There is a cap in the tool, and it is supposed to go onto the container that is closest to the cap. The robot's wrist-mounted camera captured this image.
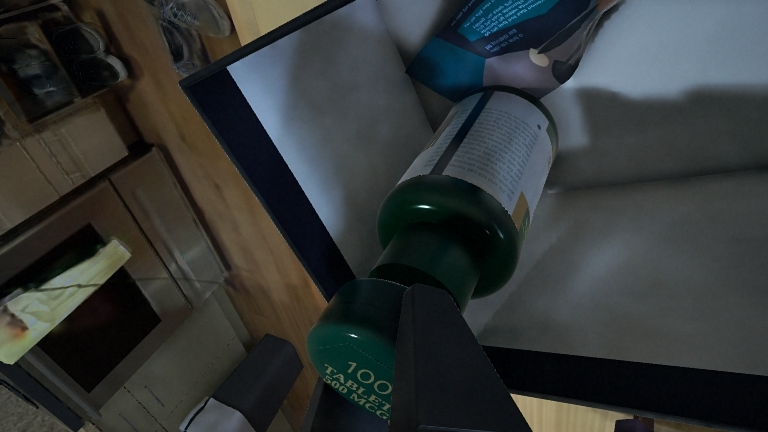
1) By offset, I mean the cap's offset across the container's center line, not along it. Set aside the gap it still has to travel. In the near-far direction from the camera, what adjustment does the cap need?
Move it farther from the camera.
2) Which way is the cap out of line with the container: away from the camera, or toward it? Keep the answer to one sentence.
It is out of line toward the camera.
